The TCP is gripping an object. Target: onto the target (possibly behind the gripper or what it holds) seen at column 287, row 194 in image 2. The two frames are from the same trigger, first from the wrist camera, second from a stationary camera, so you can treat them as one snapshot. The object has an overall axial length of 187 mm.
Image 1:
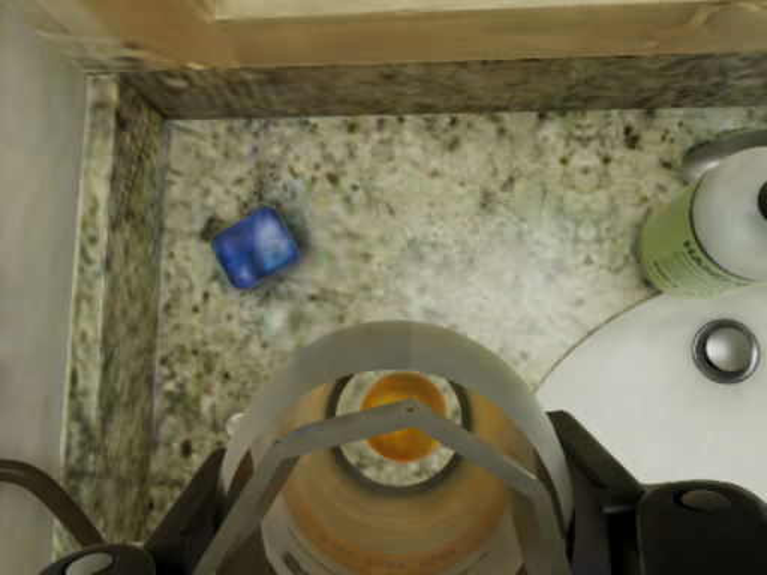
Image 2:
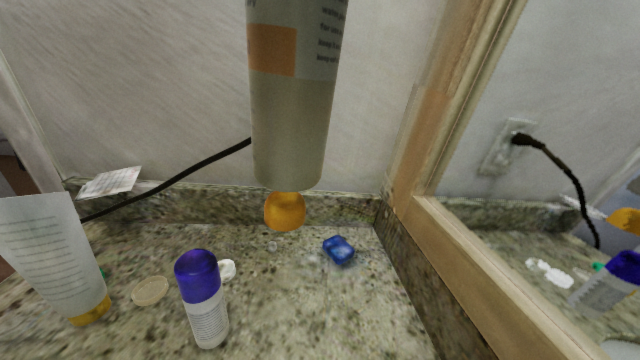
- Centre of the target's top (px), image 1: (401, 416)
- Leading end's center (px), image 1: (398, 421)
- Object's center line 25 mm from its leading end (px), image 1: (398, 427)
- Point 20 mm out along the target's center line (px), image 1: (398, 419)
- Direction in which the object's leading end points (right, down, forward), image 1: [0.03, 0.12, 0.99]
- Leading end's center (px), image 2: (288, 174)
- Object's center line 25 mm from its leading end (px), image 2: (289, 145)
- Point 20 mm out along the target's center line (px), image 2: (289, 173)
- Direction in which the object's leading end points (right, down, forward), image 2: [-0.13, 0.85, 0.51]
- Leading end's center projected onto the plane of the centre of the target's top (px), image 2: (286, 194)
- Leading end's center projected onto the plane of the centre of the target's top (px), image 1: (401, 417)
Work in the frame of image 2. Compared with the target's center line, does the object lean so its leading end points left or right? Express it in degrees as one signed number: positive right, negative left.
1
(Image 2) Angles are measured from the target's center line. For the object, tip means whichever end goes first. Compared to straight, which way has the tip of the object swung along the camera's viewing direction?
Away from the camera
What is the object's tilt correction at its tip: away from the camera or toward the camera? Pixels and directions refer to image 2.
The tip needs 3° toward the camera.
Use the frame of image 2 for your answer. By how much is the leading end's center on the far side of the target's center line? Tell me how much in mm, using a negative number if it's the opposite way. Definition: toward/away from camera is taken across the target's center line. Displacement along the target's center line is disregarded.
0
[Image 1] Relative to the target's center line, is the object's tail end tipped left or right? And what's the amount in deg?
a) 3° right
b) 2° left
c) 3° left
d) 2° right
a
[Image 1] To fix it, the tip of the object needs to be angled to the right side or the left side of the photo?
It needs to be angled to the right side.
